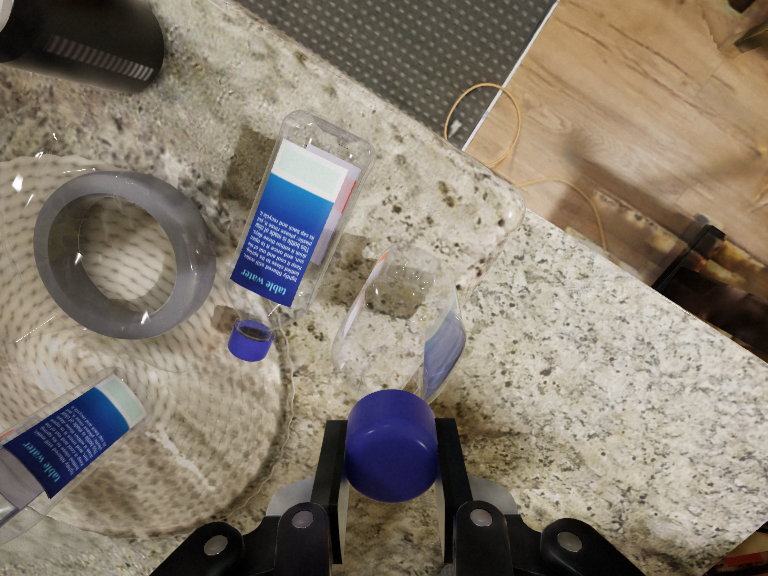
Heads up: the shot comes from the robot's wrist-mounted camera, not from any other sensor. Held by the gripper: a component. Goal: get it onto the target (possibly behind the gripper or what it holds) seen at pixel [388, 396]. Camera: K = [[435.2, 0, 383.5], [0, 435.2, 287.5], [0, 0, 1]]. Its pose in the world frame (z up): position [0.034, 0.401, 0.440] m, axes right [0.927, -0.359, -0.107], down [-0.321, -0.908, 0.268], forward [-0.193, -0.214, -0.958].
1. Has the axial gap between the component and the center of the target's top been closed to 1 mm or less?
no
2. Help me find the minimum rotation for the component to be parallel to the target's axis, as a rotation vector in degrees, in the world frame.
[-4, -4, 0]
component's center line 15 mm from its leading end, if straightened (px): [387, 456]
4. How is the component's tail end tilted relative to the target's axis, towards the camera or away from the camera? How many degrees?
1.7° away
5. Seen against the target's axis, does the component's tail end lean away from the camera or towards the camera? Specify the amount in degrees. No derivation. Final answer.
1.7° away
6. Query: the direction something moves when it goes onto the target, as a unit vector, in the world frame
[0.00, 0.00, -1.00]
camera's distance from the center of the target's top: 18.0 cm
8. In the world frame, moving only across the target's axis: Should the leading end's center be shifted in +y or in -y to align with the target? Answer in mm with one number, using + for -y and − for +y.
0.5
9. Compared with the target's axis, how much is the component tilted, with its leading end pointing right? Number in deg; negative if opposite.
-5.4
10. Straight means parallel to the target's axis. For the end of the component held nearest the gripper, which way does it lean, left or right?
right
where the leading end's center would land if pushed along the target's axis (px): [397, 392]
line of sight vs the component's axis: 36.0°
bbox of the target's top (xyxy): [357, 367, 419, 423]
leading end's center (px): [391, 428]
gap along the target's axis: 25.0 mm
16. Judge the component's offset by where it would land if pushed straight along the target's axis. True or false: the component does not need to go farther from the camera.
False
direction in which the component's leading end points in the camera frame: [0.02, -0.31, 0.95]
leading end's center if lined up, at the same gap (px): [381, 432]
